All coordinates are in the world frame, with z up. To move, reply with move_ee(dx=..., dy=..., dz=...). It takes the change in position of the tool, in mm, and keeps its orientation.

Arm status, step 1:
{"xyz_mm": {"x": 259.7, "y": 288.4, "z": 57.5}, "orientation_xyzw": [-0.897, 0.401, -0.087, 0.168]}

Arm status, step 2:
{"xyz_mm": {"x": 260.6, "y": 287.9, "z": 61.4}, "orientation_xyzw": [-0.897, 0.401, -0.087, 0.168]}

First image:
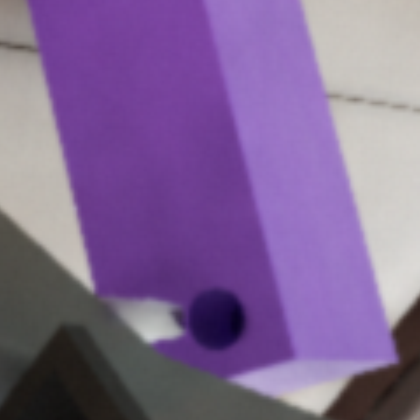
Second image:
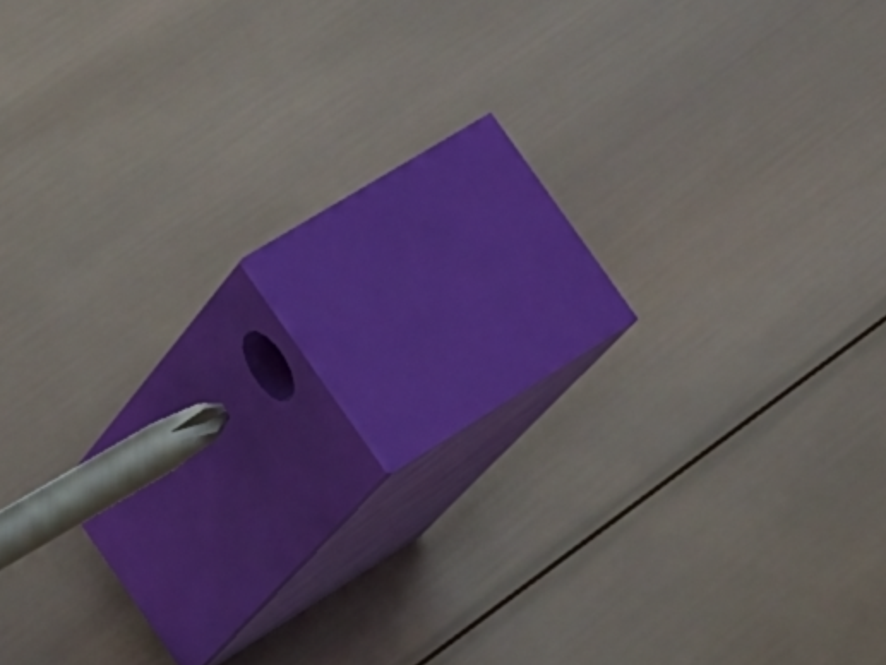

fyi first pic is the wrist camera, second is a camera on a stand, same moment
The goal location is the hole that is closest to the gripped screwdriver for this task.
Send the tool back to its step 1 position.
move_ee(dx=-0.9, dy=0.5, dz=-3.9)
